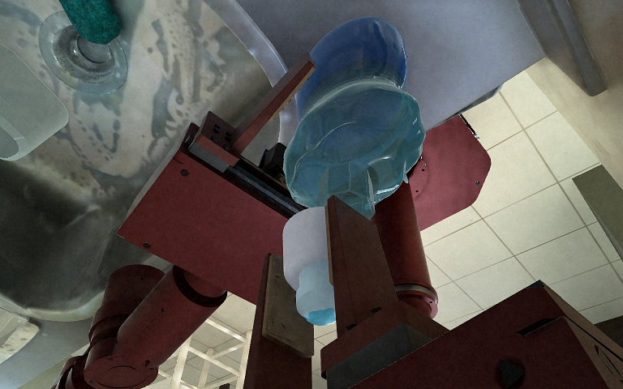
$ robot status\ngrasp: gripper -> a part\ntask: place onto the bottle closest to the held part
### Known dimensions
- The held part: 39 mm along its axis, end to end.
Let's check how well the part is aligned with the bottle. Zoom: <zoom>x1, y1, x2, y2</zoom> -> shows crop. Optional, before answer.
<zoom>250, 130, 450, 330</zoom>
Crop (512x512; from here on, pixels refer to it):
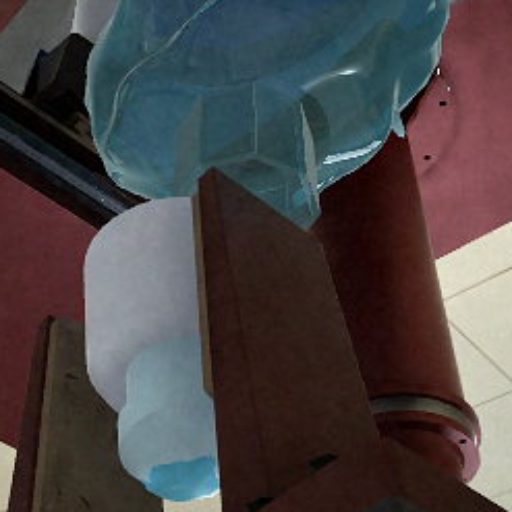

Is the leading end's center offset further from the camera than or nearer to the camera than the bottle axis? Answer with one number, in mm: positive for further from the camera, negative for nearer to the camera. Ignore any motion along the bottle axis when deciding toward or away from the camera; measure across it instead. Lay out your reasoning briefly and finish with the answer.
Leading end at (176, 267), bottle at (246, 208)
Gap along the axis ≈ 11.8 mm
Pushed straight on, it lands at (179, 218)
Its miss has a component of 11.3 px further from the camera
Scale that way ≈ 4.16 px/mm
Offset = 11.3 / 4.16 = 2.7 mm
Final answer: 2.7

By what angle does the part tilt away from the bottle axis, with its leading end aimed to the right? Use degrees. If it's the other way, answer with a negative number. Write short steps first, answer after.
Leading end at (176, 267)
30 mm back along its center line: (193, 414)
If it were straight, that would be at (168, 418)
The difference has a component of 25.6 px to the right
At about 6.93 px/mm, that's 25.6 / 6.93 = 3.7 mm
Its rear end leans asin(3.7 / 30) = 7° that way, so its leading end points to the left
Final answer: -7

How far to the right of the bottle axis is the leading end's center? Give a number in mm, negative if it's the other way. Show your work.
Leading end at (176, 267), bottle at (246, 208)
Gap along the axis ≈ 11.8 mm
Pushed straight on, it lands at (179, 218)
Its miss has a component of 66.7 px to the left
Scale that way ≈ 5.73 px/mm
Offset = 66.7 / 5.73 = 11.6 mm
Final answer: -11.6

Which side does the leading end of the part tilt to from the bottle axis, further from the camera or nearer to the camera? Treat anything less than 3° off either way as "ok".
ok
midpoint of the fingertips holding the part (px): (174, 289)
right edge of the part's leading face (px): (268, 261)
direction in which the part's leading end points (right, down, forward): [-0.07, -0.63, 0.78]
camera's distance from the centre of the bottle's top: 17.4 cm
